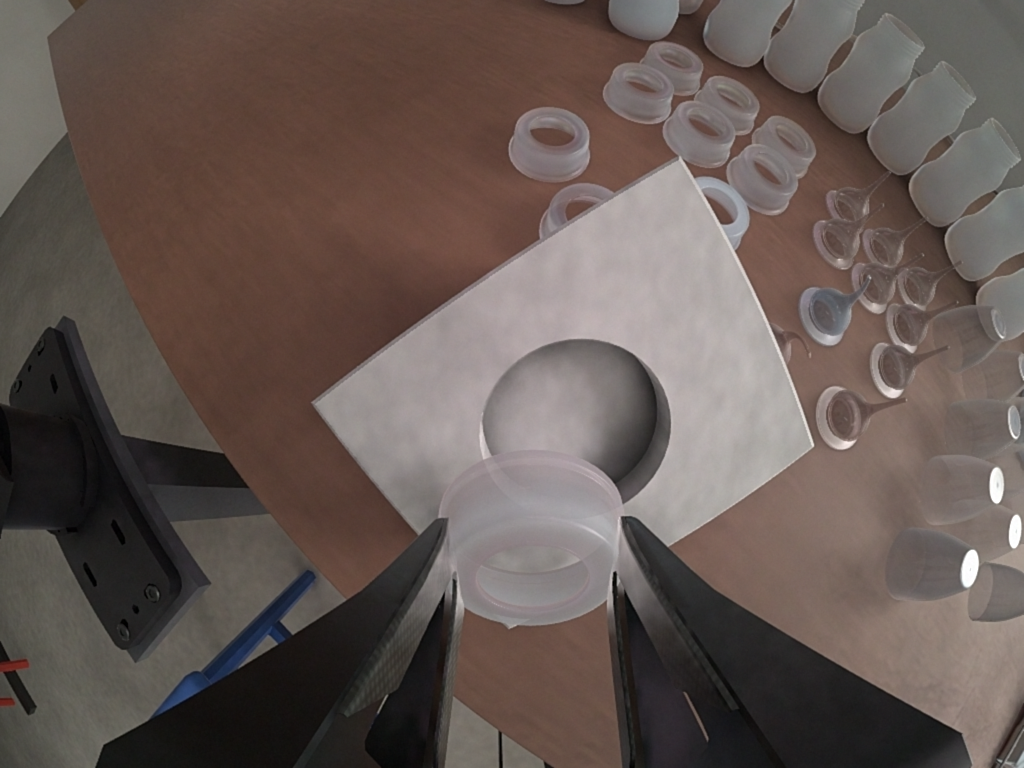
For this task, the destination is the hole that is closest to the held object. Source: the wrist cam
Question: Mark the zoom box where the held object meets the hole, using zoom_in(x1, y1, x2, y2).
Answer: zoom_in(310, 330, 740, 760)
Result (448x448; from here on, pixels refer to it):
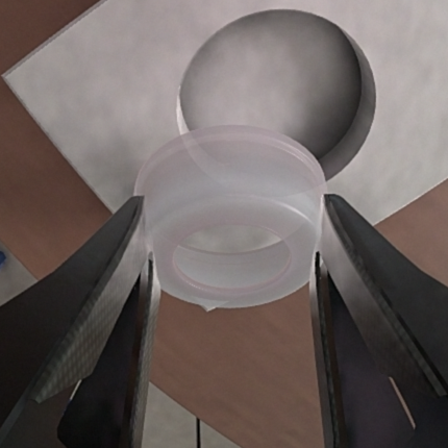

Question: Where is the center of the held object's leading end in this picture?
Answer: x=230, y=199

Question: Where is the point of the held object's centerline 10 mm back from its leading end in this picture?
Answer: x=231, y=232

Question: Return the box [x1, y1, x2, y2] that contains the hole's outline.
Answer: [176, 8, 375, 197]

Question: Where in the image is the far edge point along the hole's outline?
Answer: x=293, y=194

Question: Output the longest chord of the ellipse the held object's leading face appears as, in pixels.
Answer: 191

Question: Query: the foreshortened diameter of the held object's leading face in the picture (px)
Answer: 132

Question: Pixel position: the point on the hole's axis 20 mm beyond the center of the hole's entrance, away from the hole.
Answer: x=294, y=150

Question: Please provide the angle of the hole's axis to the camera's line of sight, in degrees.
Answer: 24

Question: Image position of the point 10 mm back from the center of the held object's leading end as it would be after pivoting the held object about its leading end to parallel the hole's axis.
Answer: x=232, y=224

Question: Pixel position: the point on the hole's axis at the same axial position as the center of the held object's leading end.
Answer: x=283, y=120

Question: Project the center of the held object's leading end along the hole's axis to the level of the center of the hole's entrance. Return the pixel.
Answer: x=229, y=186

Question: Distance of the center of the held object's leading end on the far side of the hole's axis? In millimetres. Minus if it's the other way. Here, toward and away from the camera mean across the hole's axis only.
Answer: +17.2

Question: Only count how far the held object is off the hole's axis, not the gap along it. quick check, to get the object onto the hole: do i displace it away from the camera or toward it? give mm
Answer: toward the camera, 17.2 mm

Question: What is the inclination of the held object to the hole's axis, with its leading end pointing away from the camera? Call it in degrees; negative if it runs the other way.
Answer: -12

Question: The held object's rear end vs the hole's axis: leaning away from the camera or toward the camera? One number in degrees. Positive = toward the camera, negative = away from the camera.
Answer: -12

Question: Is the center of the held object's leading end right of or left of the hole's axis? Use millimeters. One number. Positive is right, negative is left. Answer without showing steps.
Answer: -15.0

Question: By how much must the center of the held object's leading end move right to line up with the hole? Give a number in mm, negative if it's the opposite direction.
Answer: +15.0
